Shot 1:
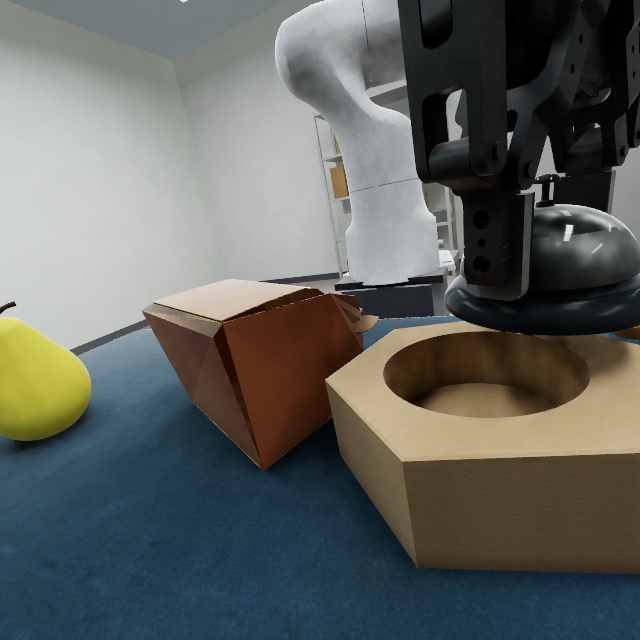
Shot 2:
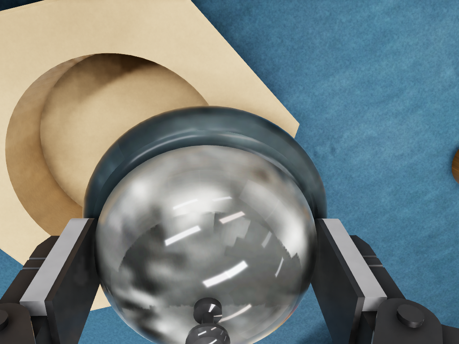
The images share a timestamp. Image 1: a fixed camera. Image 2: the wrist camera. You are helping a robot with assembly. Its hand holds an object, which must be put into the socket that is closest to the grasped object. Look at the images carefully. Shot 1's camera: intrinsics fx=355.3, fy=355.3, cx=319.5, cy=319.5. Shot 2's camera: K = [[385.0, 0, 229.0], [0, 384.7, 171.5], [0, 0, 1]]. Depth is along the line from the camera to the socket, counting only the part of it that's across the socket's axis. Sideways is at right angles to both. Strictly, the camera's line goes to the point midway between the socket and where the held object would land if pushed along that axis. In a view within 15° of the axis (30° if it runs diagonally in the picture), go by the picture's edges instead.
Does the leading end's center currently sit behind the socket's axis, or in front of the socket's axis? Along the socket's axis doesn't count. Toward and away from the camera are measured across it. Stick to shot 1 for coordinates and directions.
Behind
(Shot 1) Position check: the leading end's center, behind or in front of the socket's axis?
Behind
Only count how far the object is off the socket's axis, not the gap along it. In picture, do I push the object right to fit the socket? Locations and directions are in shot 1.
No
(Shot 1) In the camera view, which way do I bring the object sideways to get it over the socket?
To the left
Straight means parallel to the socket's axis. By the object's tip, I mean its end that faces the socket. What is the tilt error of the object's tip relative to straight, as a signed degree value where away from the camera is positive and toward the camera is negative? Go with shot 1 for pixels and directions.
+1.9°
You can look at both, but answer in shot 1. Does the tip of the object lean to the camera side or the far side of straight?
It leans to the far side, by 1.9°.
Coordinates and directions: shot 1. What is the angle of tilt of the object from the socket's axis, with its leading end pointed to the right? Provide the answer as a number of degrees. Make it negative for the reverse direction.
-3.4
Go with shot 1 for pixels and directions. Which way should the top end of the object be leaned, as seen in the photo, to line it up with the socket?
Left
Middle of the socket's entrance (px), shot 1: [475, 364]
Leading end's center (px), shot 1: [538, 299]
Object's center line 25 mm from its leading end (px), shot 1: [542, 244]
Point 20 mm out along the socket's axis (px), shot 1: [472, 323]
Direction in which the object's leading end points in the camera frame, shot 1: [0.15, 0.93, 0.34]
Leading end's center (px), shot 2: [207, 221]
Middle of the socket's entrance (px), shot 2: [119, 166]
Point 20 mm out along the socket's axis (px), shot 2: [107, 186]
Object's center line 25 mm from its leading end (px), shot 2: [207, 267]
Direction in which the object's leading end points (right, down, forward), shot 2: [-0.06, -0.41, 0.91]
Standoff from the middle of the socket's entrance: 22.1 mm
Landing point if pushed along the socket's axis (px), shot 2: [207, 195]
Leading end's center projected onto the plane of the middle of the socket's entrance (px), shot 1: [539, 344]
